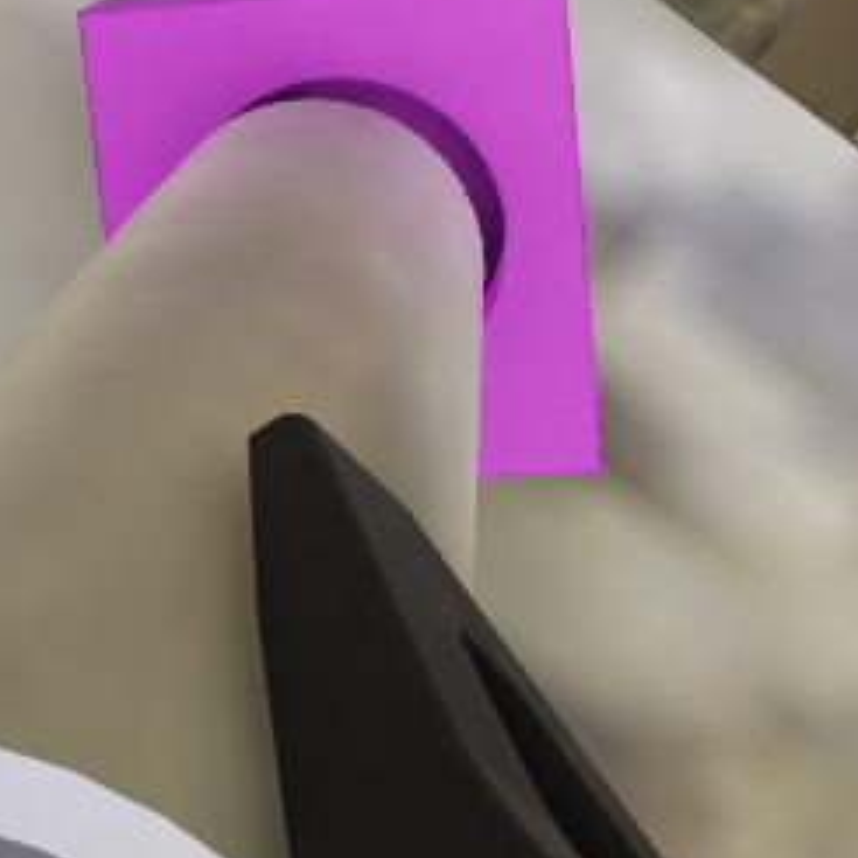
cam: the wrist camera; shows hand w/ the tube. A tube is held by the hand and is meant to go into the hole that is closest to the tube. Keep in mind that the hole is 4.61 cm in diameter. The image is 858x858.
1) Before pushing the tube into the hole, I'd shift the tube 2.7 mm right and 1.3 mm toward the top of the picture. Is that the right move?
Yes. It's already straight, so go ahead.
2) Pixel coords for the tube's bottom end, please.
[315, 264]
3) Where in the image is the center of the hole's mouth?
[340, 240]
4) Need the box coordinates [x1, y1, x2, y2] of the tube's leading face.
[152, 100, 482, 423]
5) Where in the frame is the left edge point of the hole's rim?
[178, 234]
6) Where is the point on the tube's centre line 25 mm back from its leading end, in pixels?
[294, 314]
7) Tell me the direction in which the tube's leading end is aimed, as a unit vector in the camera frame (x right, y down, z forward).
[0.14, -0.16, 0.98]
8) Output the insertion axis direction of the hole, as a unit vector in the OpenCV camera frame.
[0.14, -0.17, 0.98]
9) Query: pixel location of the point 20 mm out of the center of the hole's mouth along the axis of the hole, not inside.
[327, 277]
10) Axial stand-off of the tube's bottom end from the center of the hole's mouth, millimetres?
Unclear from nearly end-on: probably 0 to 23 mm. A side view would settle it.
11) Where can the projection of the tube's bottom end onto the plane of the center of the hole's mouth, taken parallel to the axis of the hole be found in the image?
[321, 248]
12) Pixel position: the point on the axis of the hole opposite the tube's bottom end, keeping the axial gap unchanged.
[335, 255]
